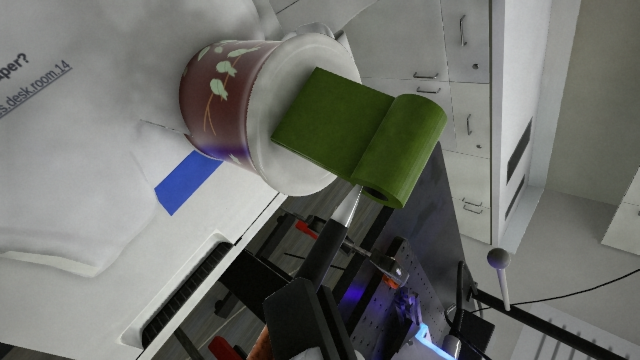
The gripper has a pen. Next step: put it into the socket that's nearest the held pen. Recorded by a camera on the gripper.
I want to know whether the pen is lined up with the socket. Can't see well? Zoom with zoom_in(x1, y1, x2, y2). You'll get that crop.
zoom_in(290, 130, 420, 260)
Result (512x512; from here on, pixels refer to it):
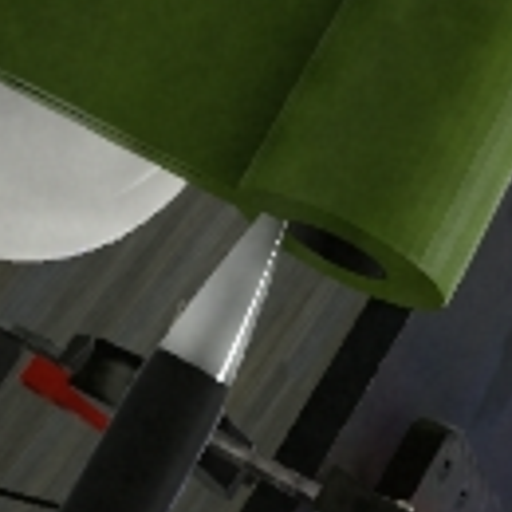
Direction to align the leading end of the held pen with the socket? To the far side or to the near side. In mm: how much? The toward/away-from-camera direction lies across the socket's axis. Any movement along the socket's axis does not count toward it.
Far side, 6 mm
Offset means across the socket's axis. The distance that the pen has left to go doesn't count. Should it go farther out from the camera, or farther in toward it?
Farther out from the camera, 6 mm.
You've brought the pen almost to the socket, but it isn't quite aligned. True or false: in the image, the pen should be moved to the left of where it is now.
False
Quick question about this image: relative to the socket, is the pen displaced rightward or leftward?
It's displaced leftward.
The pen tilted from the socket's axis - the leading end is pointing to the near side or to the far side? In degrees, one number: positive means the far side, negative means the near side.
-4
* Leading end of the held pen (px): (275, 220)
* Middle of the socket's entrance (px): (336, 251)
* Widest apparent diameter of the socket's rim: 101 px
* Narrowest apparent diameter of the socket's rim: 25 px
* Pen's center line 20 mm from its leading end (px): (189, 375)
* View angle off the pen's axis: 80°
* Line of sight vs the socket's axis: 76°
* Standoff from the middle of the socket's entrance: 2 mm
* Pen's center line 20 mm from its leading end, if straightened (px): (189, 374)
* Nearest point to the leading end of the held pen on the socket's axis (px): (329, 263)
